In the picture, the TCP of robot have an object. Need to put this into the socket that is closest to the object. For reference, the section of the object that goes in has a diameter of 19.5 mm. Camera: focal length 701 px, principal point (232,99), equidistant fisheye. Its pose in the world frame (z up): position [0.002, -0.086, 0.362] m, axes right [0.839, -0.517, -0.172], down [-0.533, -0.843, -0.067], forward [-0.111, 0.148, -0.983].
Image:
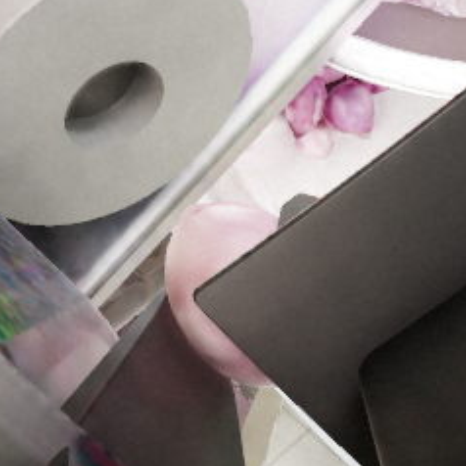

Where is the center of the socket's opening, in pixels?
(115,107)
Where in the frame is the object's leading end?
(191,211)
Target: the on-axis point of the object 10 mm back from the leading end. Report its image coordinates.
(220,252)
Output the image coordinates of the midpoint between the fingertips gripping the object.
(242,275)
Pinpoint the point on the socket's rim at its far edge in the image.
(136,135)
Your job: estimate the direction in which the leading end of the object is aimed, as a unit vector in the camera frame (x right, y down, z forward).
[-0.50, -0.55, 0.67]
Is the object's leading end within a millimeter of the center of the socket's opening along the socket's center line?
No
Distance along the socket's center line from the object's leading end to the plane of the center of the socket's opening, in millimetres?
27.8 mm
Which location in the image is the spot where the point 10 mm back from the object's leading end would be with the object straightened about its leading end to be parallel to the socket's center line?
(224,254)
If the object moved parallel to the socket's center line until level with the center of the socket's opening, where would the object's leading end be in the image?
(114,109)
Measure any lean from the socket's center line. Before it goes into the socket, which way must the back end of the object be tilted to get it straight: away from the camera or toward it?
The back end must be tilted 7.0° away from the camera.
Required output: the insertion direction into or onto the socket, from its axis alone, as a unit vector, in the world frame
[-0.21, 0.88, -0.43]
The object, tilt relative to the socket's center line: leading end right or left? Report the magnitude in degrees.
1.6° right
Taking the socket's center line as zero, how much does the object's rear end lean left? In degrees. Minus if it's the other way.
1.6
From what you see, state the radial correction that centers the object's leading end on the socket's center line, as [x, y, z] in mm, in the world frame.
[0.3, 0.1, 0.1]
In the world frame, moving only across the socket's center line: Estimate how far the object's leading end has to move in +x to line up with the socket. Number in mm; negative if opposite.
0.3
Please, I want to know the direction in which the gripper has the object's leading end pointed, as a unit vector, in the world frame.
[-0.20, 0.82, -0.54]
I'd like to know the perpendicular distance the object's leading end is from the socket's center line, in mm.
0.4
